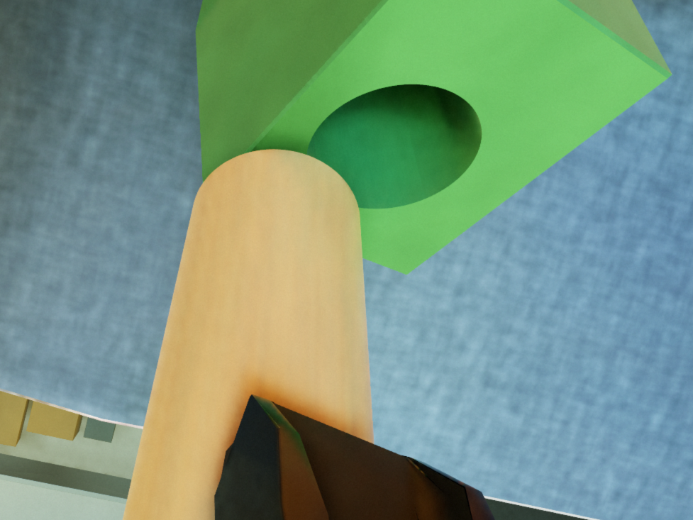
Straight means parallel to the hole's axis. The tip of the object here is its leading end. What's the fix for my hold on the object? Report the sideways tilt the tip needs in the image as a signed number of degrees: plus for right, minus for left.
-4.5°

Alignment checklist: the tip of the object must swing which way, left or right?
left

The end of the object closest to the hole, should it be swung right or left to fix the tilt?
It should be swung left.

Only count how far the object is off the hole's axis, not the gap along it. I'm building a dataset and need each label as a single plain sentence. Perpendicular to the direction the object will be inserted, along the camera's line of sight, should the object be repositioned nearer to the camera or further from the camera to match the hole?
It should be repositioned nearer to the camera.

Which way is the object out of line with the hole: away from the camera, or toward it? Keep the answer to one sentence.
It is out of line away from the camera.

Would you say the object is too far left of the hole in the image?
Yes

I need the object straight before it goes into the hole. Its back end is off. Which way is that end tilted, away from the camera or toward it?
Toward the camera.

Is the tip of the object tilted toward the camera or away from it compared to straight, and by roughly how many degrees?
Away from the camera, 17.4°
